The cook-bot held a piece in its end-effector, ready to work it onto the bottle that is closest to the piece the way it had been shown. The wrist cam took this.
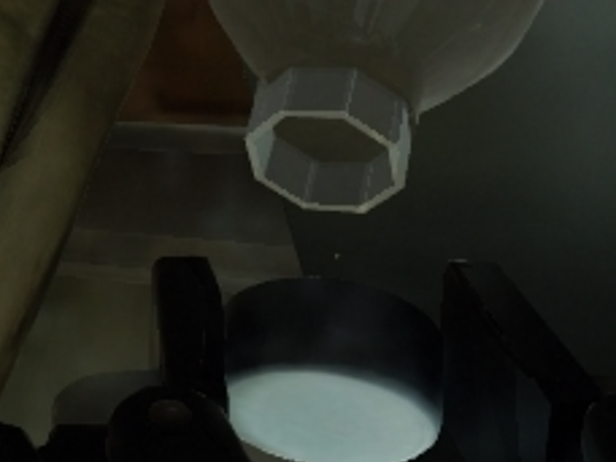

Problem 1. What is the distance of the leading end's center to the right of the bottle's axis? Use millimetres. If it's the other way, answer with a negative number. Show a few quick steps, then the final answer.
Leading end at (330, 333), bottle at (323, 163)
Gap along the axis ≈ 27.6 mm
Pushed straight on, it lands at (357, 178)
Its miss has a component of 36.6 px right
Scale that way ≈ 6.76 px/mm
Offset = 36.6 / 6.76 = 5.4 mm
So: 5.4

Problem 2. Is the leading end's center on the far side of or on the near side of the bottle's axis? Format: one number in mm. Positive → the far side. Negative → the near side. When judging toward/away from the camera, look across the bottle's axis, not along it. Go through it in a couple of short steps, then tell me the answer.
Leading end at (330, 333), bottle at (323, 163)
Gap along the axis ≈ 27.6 mm
Pushed straight on, it lands at (357, 178)
Its miss has a component of 7.7 px to the far side
Scale that way ≈ 4.19 px/mm
Offset = 7.7 / 4.19 = 1.8 mm
So: 1.8

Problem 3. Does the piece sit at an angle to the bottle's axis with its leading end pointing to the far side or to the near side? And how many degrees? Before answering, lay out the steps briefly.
If it were straight, the piece would be seen about 58° from end-on
It's seen about 61° from end-on
Its rear end leans 61 - 58 = 3° to the far side, so its leading end points to the near side
So: Near side, 3°

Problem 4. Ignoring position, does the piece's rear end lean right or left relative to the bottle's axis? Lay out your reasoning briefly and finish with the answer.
Leading end at (330, 333)
10 mm back along its center line: (322, 401)
If it were straight, that would be at (318, 398)
The difference has a component of 5.0 px right
At about 7.85 px/mm, that's 5.0 / 7.85 = 0.6 mm
Its rear end leans asin(0.6 / 10) = 3° that way, so its leading end points left
So: Right

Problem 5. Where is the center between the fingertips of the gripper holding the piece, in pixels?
(323, 324)

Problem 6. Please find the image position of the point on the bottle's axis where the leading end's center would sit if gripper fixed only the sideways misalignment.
(291, 317)
